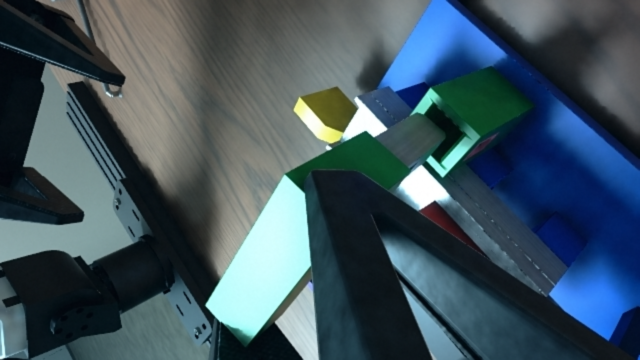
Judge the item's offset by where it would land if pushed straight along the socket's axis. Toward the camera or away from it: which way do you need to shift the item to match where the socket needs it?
Toward
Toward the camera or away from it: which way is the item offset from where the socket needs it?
Away
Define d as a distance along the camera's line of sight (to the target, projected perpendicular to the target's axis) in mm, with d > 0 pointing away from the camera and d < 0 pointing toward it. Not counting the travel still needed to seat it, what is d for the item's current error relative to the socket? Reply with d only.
3
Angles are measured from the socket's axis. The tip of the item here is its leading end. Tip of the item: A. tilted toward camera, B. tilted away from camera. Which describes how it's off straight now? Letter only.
B
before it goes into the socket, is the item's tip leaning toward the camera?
no
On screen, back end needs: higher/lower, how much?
Higher, 4.4°
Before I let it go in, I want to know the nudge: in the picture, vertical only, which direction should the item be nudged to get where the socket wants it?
Down
